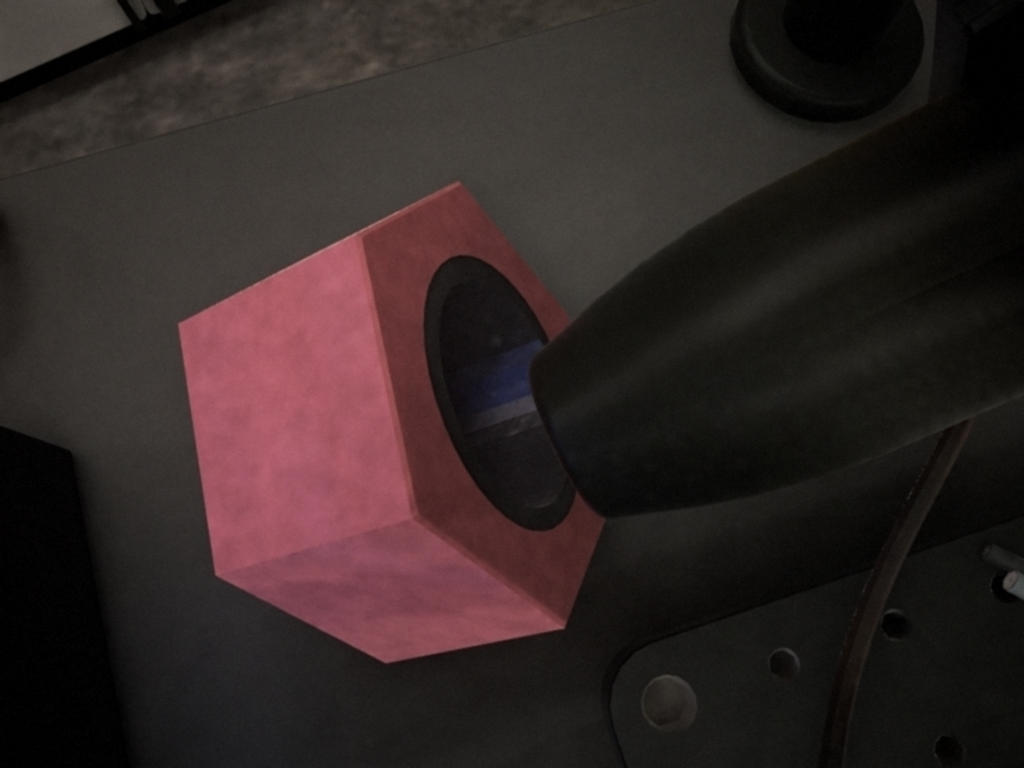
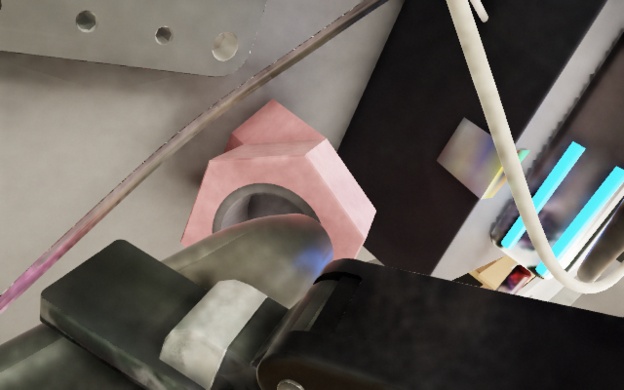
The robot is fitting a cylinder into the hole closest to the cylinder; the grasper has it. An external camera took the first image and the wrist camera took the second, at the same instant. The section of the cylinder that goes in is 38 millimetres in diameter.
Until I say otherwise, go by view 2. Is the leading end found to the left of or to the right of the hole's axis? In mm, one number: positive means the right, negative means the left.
20

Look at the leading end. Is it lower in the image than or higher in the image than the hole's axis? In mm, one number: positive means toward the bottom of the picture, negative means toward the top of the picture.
-6

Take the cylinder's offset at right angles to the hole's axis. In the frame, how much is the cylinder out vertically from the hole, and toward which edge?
6 mm, toward the top edge

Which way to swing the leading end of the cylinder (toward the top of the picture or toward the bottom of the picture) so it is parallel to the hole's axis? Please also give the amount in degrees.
Down, 3°

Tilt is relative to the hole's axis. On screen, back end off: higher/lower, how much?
Lower, 3°

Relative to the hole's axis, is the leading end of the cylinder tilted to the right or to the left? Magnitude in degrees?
Right, 17°

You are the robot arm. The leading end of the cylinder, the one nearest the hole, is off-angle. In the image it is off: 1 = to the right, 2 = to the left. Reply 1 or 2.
1

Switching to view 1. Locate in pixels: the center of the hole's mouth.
(510, 389)

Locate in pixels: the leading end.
(561, 441)

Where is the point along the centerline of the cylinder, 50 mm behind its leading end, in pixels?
(900, 283)

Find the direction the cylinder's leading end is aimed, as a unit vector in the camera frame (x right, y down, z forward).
[-0.88, 0.43, 0.18]

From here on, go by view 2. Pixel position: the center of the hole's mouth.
(267, 241)

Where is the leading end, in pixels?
(305, 244)

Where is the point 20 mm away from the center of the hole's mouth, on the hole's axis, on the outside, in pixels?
(249, 261)

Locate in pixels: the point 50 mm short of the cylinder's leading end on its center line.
(212, 313)

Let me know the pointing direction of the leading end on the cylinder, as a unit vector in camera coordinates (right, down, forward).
[0.51, -0.30, 0.81]

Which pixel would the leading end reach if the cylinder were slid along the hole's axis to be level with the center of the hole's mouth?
(314, 231)

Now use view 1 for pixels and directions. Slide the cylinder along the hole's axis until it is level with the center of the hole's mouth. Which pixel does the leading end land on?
(481, 466)

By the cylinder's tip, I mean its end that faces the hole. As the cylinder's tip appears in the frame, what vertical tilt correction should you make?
Tip tilted up

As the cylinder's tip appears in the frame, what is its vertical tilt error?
Tip tilted down
